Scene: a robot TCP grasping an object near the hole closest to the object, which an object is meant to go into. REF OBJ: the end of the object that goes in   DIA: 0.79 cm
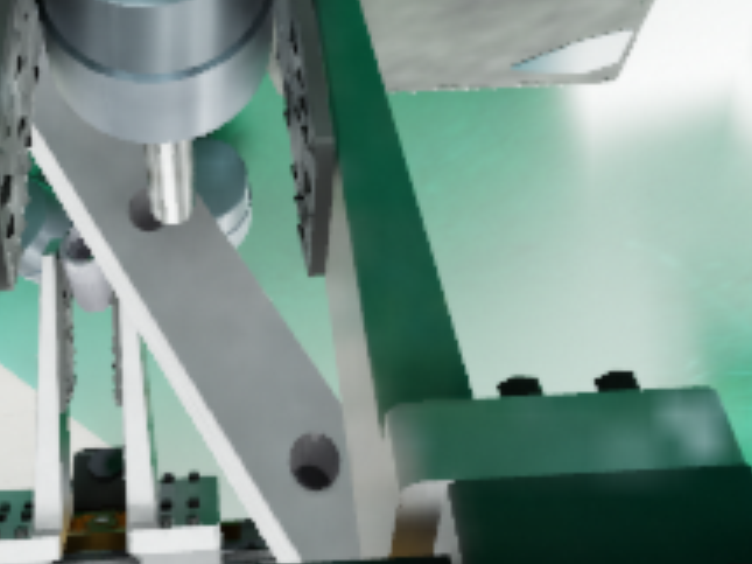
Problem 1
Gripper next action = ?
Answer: Move the object 4 mm to the left and 6 mm further from the camera. Then guide it straight in.
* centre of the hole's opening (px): (150, 208)
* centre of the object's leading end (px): (172, 202)
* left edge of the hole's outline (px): (127, 213)
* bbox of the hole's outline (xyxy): [127, 186, 173, 231]
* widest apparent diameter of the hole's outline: 46 px
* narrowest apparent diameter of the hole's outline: 43 px
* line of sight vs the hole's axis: 22°
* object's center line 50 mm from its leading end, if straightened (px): (155, 69)
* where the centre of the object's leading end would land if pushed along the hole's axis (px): (176, 233)
